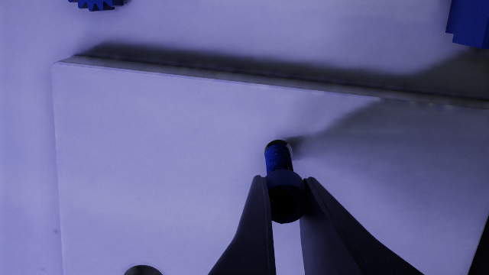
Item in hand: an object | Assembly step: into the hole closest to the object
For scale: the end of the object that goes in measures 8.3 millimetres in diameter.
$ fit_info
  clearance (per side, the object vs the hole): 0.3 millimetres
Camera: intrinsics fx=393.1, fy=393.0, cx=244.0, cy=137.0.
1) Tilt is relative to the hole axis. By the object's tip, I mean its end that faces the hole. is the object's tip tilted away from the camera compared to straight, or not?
no
